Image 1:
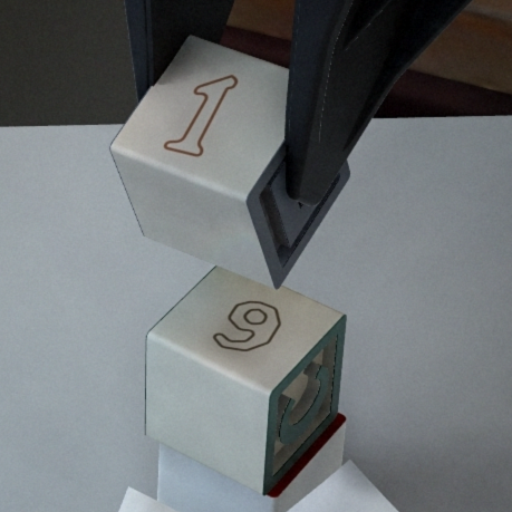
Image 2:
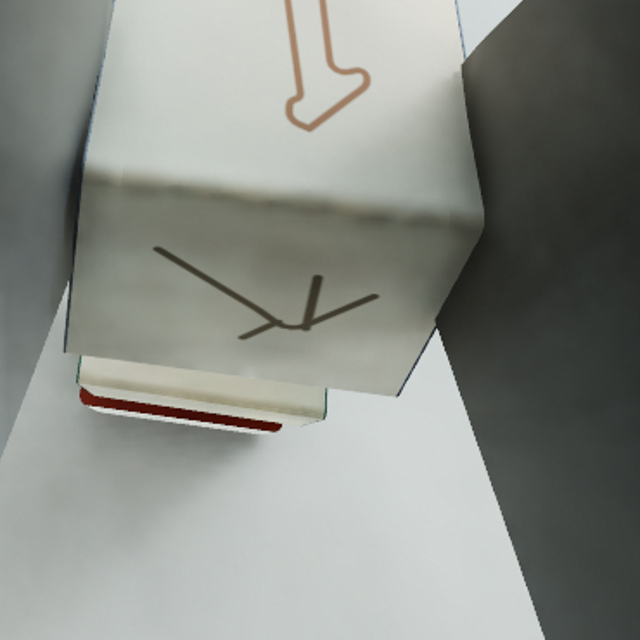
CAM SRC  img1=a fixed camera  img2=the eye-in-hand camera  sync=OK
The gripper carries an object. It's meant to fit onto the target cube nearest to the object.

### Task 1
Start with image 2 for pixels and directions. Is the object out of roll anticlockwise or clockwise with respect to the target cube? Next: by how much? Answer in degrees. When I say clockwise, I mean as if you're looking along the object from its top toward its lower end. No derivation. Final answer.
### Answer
Anticlockwise, 1°
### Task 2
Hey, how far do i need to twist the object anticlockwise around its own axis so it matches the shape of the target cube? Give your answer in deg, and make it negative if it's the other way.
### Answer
-1
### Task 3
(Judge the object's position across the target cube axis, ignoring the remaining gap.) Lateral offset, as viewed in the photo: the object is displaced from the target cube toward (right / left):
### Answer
Right
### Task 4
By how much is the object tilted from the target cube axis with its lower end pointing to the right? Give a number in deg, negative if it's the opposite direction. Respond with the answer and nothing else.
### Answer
-5
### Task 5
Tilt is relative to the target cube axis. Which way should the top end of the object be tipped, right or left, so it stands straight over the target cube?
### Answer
It should be tipped left.
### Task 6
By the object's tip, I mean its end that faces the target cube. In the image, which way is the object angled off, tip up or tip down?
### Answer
Tip down
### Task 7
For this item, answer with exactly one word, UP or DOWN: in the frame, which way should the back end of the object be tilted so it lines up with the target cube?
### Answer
DOWN
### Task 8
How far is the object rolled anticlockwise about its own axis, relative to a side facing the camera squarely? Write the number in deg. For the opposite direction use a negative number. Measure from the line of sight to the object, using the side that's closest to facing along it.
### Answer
9
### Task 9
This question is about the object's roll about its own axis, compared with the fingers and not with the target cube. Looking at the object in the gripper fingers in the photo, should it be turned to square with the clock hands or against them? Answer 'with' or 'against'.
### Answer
with
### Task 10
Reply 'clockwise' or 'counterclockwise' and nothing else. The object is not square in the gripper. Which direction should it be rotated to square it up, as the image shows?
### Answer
clockwise
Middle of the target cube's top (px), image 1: [247, 322]
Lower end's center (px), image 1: [247, 207]
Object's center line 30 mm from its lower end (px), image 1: [219, 116]
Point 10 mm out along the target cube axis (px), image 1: [249, 286]
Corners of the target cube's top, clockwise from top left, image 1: [144, 333], [224, 255], [348, 312], [271, 394]
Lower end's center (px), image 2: [236, 225]
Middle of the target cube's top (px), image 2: [213, 265]
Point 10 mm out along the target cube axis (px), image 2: [215, 252]
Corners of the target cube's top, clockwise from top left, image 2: [114, 130], [339, 160], [328, 421], [73, 383]
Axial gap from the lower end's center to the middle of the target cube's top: 29.9 mm
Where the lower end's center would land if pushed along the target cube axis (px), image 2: [225, 268]
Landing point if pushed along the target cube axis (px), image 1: [241, 319]
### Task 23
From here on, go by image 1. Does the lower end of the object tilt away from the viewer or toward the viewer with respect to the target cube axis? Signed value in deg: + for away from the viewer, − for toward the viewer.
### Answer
16
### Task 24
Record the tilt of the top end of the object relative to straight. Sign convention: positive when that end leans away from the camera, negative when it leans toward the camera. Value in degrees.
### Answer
-16°
